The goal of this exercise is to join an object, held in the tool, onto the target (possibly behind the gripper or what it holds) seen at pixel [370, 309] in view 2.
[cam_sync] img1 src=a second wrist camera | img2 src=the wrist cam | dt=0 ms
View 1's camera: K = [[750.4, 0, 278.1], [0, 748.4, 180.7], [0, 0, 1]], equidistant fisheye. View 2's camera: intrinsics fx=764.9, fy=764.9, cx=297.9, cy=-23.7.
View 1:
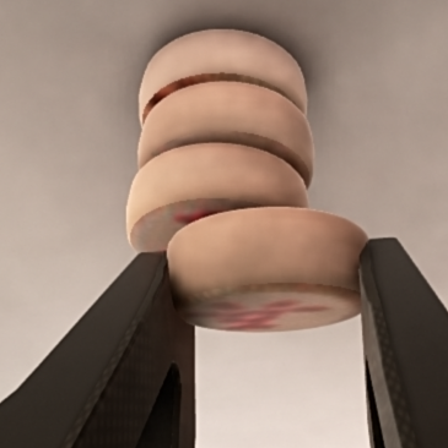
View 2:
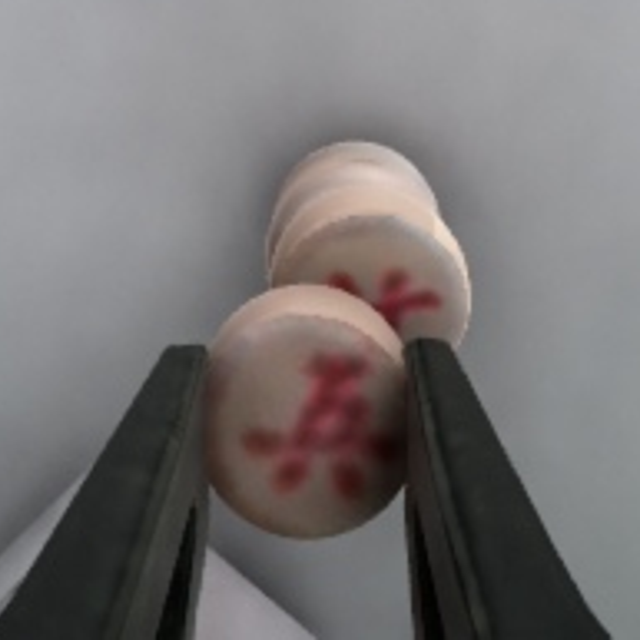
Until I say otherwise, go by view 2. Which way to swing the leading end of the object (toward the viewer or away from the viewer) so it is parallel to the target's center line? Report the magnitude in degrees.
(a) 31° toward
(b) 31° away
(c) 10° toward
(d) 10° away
c
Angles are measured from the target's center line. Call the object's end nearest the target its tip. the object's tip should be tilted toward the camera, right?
yes
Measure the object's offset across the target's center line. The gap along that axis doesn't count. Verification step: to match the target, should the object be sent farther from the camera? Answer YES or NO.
NO
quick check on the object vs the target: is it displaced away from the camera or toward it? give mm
away from the camera, 8 mm
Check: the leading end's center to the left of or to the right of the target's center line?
left
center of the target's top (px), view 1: (217, 248)
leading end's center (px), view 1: (268, 239)
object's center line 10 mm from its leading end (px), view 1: (271, 314)
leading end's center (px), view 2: (307, 384)
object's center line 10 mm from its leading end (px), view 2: (305, 429)
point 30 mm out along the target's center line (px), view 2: (396, 501)
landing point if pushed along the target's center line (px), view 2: (307, 366)
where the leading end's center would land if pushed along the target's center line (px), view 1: (268, 216)
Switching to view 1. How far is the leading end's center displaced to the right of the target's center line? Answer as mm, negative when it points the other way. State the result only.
+7
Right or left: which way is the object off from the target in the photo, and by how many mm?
Right, 7 mm
